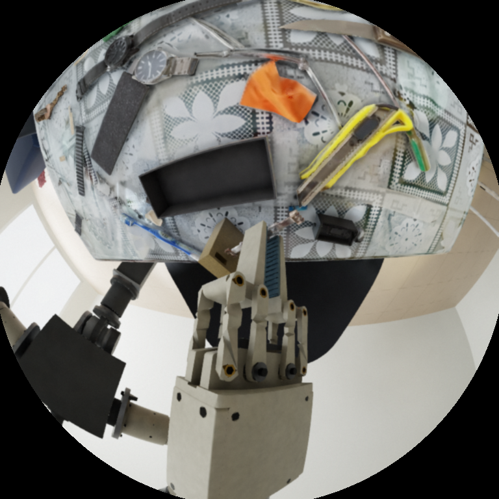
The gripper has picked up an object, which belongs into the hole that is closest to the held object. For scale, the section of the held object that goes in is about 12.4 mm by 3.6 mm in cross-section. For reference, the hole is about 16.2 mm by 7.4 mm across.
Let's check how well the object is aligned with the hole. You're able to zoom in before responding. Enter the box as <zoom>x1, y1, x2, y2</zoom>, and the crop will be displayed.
<zoom>180, 210, 280, 310</zoom>
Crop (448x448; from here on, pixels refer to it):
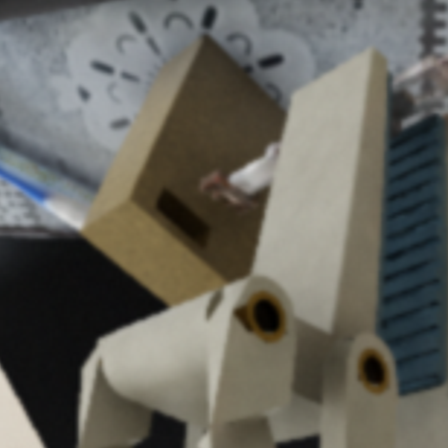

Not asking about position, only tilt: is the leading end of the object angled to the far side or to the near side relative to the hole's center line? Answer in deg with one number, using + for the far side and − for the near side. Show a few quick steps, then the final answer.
If it were straight, the object would be seen about 53° from end-on
It's seen about 48° from end-on
Its back end leans 53 - 48 = 5° to the near side, so its leading end points to the far side
Final answer: 5

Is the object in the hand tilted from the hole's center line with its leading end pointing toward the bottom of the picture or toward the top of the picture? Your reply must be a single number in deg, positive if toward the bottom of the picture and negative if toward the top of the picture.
-2

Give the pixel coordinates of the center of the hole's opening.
[184, 218]

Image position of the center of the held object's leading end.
[220, 197]

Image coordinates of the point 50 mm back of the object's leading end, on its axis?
[395, 102]

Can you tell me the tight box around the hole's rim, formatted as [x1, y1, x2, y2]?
[154, 185, 211, 250]

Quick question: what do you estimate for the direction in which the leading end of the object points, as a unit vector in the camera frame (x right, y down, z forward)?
[-0.73, 0.37, 0.58]

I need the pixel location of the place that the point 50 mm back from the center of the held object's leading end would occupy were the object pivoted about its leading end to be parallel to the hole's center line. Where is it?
[400, 91]

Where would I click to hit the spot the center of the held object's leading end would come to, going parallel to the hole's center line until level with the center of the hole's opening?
[186, 217]

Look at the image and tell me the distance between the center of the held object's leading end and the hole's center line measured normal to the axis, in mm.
1.0 mm
